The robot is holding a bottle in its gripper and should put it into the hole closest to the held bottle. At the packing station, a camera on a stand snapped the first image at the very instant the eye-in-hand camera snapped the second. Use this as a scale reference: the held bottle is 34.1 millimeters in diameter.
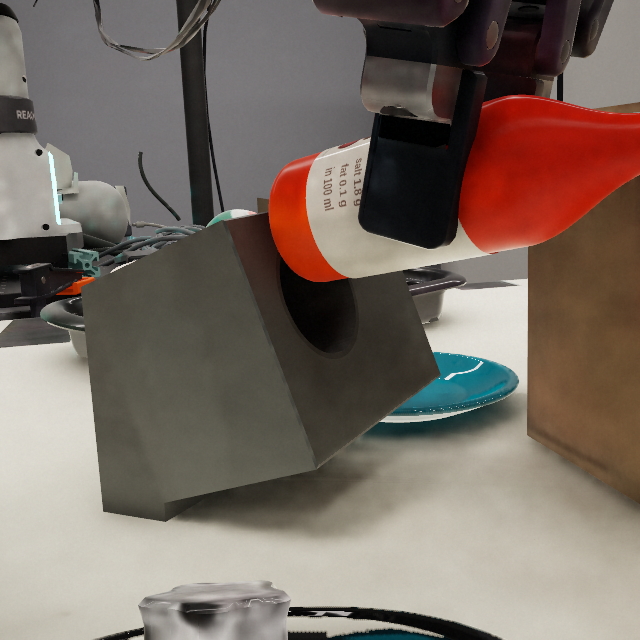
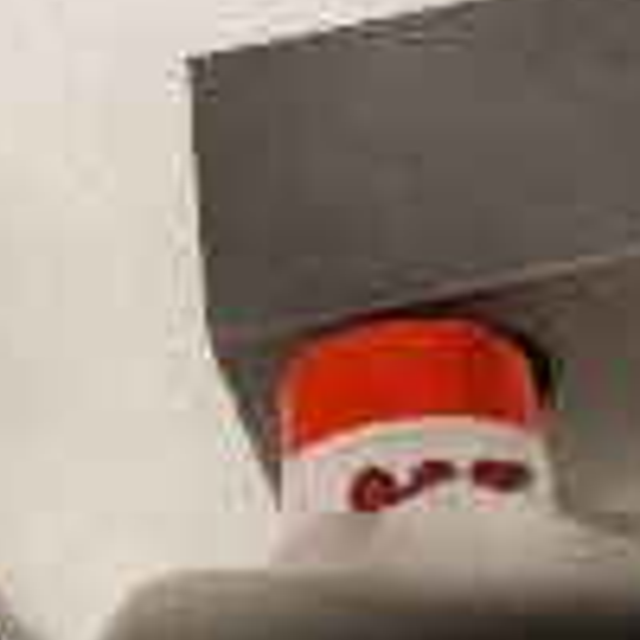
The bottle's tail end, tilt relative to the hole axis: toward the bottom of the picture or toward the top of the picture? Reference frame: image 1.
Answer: down
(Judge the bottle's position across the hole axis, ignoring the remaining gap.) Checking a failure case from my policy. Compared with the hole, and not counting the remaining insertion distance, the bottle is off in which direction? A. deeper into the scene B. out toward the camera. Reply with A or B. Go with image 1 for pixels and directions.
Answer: B
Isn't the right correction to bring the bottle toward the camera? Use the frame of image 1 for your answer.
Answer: No
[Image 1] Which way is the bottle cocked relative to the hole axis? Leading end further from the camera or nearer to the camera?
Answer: further
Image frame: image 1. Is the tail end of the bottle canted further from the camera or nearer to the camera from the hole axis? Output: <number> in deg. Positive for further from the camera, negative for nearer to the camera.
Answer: -5.6
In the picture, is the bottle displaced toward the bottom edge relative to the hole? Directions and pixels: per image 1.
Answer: No
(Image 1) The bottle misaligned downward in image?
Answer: No
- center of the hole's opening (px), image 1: (319, 293)
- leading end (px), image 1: (303, 223)
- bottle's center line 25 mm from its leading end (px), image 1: (380, 205)
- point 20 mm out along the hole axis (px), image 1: (379, 271)
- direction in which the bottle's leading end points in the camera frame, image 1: [-0.79, 0.11, 0.61]
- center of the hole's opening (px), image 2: (442, 395)
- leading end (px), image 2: (404, 365)
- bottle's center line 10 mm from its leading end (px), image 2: (411, 435)
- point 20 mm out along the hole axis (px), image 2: (467, 518)
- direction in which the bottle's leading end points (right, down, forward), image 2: [-0.10, -0.82, 0.57]
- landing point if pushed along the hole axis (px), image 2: (397, 330)
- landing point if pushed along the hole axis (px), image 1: (287, 230)
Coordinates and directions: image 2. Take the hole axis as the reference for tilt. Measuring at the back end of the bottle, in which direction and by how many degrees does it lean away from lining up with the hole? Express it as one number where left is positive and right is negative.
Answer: +5.1°
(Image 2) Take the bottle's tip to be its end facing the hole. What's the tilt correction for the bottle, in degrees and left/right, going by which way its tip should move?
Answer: 5.1° left
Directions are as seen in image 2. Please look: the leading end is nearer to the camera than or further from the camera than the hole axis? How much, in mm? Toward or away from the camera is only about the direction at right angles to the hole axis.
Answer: nearer, 19.2 mm
